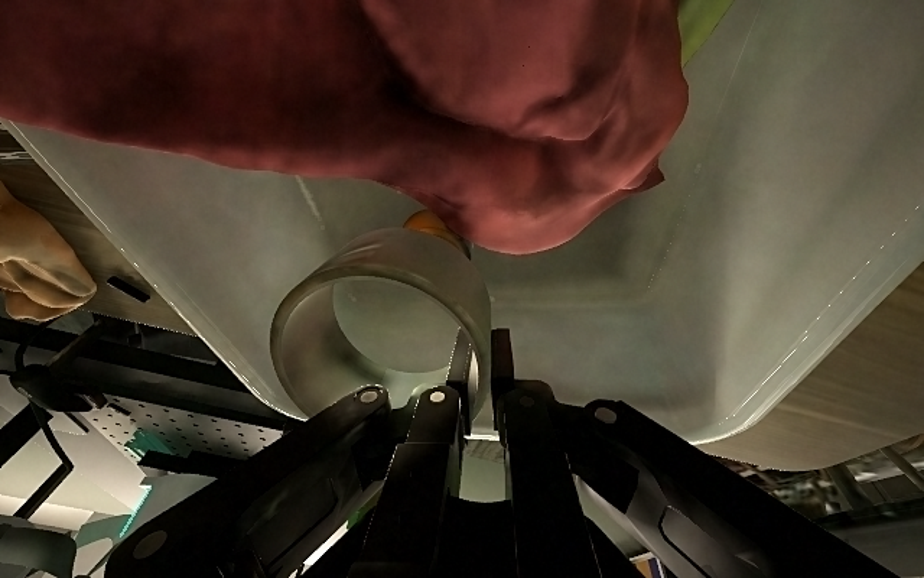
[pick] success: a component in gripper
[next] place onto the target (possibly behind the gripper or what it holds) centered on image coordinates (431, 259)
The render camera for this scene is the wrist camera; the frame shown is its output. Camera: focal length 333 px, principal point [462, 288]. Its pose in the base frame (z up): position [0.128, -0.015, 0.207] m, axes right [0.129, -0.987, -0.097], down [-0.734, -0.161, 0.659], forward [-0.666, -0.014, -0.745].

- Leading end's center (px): [406, 312]
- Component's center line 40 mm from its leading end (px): [383, 363]
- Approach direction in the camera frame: [0.10, -0.66, 0.75]
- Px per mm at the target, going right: 1.7
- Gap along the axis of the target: 46.6 mm
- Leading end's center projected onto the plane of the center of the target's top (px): [423, 257]
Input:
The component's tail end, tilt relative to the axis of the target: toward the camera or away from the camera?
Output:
Toward
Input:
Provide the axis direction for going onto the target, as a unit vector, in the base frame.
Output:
[0.00, 0.00, -1.00]
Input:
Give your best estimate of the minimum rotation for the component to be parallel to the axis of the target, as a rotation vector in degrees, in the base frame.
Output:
[1, -15, 0]
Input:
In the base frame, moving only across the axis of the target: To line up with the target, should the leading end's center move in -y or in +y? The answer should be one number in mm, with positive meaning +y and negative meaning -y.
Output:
-5.1
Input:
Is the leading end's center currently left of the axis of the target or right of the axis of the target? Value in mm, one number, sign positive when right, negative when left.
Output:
-5.2
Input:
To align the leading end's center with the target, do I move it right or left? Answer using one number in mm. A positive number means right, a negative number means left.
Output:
+5.2
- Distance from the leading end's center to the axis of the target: 5.2 mm
